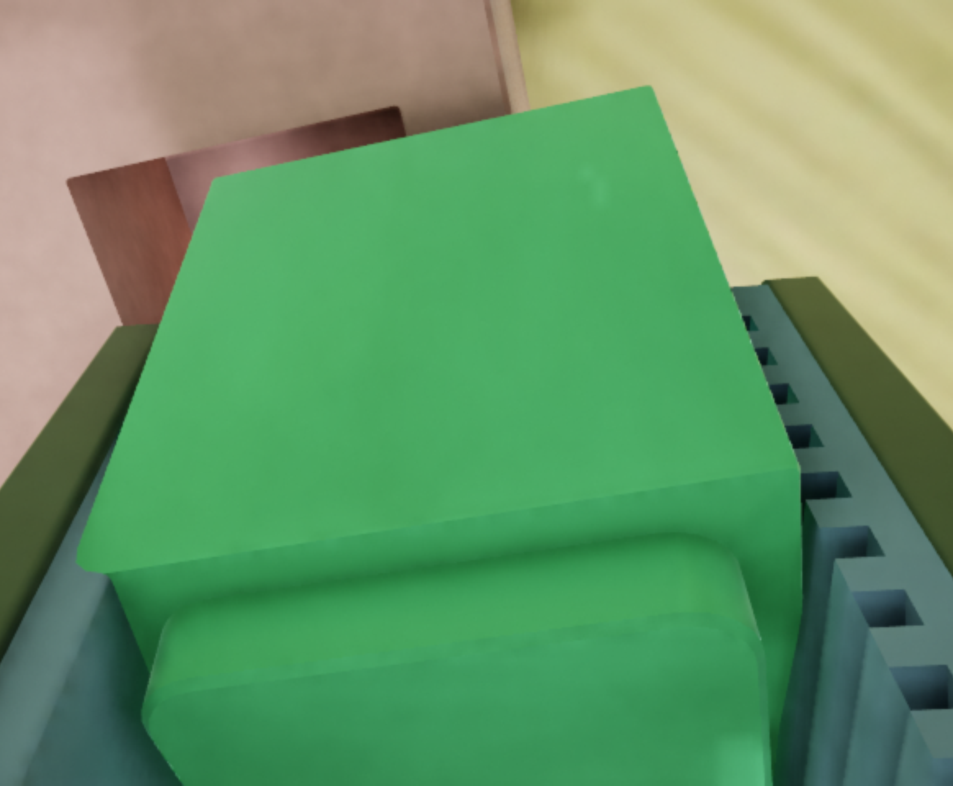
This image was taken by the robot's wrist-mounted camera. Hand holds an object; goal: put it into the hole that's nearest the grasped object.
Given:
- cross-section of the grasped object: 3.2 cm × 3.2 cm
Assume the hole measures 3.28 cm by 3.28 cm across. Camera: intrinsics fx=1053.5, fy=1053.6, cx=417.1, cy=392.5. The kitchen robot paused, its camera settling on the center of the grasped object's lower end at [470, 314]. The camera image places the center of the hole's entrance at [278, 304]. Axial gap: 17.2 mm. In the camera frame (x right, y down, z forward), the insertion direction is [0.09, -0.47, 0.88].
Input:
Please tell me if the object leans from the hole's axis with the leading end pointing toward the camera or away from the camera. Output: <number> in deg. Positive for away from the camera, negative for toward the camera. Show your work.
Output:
Leading end at [470, 314]
30 mm back along its center line: [480, 608]
If it were straight, that would be at [447, 536]
The difference has a component of 65.0 px away from the camera
At about 14.41 px/mm, that's 65.0 / 14.41 = 4.5 mm
Its tail end leans asin(4.5 / 30) = 9° that way, so its leading end points toward the camera
Answer: -9
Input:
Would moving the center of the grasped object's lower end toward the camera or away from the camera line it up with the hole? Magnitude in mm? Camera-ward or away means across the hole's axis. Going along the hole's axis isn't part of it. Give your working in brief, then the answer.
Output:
Leading end at [470, 314], hole at [278, 304]
Gap along the axis ≈ 17.2 mm
Pushed straight in, it lands at [477, 239]
Its miss has a component of 123.6 px toward the camera
Scale that way ≈ 9.58 px/mm
Offset = 123.6 / 9.58 = 12.9 mm
Answer: away, 12.9 mm
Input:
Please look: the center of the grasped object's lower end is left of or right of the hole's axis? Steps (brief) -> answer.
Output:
Leading end at [470, 314], hole at [278, 304]
Gap along the axis ≈ 17.2 mm
Pushed straight in, it lands at [477, 239]
Its miss has a component of 170.0 px right
Scale that way ≈ 10.38 px/mm
Offset = 170.0 / 10.38 = 16.4 mm
Answer: right
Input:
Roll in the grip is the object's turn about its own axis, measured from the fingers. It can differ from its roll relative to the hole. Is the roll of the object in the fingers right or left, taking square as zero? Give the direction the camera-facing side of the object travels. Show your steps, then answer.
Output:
Across its leading end, its midline runs from [279, 349] to [672, 276]
Square in the fingers, that would run from [272, 327] to [673, 300]
So it's rolled about 8° left
Answer: left
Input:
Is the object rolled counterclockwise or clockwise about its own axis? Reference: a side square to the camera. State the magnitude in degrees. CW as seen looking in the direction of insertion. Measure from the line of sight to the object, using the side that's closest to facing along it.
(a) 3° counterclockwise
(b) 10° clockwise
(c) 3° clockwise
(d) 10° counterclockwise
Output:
d
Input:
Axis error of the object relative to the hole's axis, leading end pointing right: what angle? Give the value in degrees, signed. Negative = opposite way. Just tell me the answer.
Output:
-7
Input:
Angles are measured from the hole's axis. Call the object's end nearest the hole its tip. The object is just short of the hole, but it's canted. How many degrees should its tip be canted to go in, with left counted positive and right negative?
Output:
-7°
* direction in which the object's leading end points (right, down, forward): [0.02, -0.62, 0.78]
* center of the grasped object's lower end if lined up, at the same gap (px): [237, 385]
